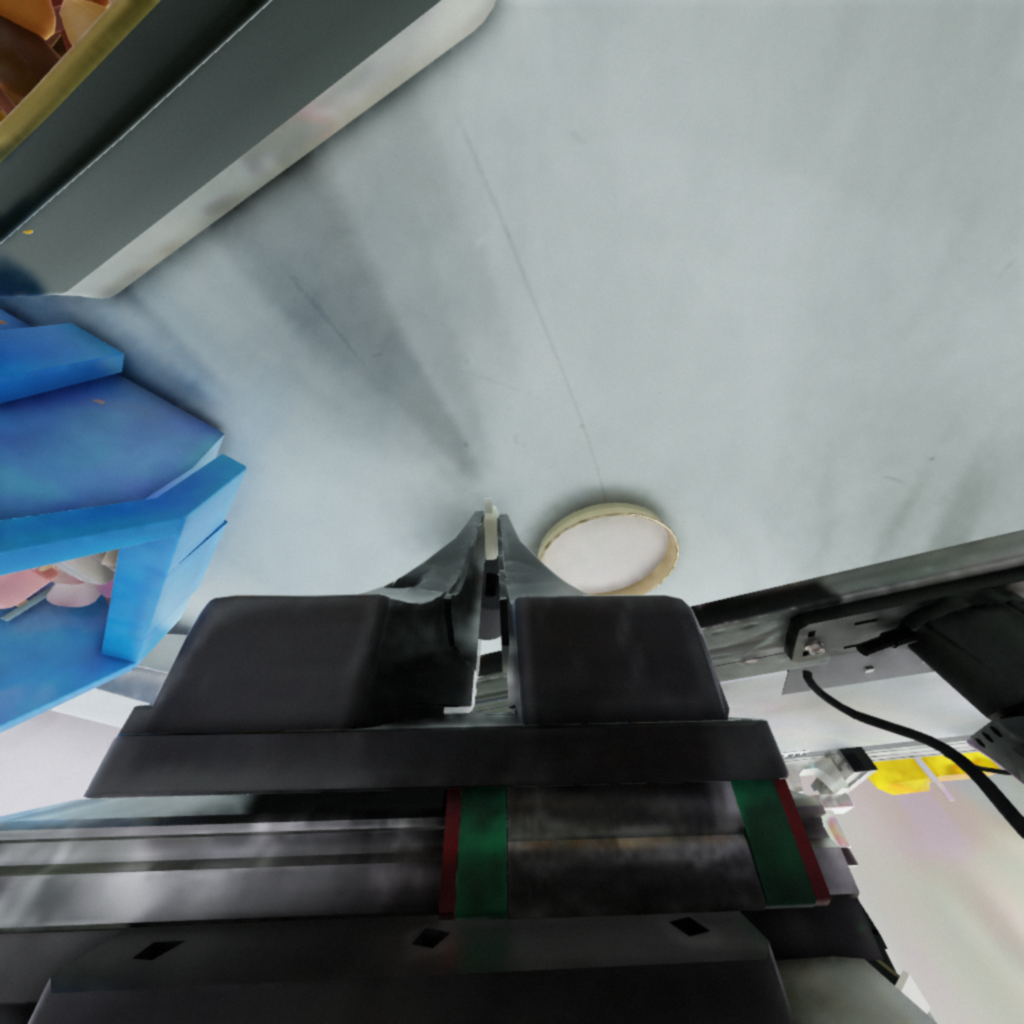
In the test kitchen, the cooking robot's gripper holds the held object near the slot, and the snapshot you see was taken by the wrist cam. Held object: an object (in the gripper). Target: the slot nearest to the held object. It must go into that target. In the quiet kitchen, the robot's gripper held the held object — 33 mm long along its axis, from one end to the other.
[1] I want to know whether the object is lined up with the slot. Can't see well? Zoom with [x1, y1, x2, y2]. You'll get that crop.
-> [410, 460, 580, 630]
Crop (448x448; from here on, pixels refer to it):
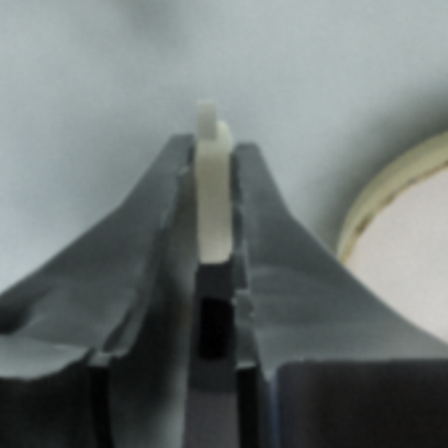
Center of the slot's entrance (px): (217, 328)
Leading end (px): (216, 250)
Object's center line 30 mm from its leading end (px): (212, 116)
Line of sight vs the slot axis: 38°
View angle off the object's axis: 51°
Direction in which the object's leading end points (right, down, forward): [-0.01, 0.86, 0.51]
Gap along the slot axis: 22.0 mm
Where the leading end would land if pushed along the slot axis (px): (203, 320)
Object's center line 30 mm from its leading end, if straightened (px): (237, 132)
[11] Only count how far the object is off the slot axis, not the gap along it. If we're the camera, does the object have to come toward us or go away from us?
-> toward us
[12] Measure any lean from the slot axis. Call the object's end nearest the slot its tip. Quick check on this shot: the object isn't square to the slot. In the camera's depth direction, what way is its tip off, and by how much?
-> Toward the camera, 8°
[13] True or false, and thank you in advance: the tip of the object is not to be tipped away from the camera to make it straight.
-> False
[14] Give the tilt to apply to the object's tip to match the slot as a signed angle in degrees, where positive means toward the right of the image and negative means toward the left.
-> -10°
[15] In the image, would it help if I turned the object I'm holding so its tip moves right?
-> No
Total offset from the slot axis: 3.4 mm
